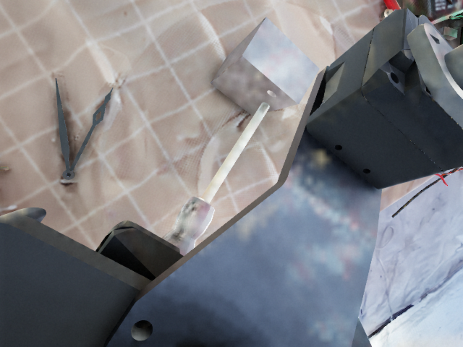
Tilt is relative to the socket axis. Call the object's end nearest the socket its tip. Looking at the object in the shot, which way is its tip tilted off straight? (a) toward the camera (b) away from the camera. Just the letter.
b
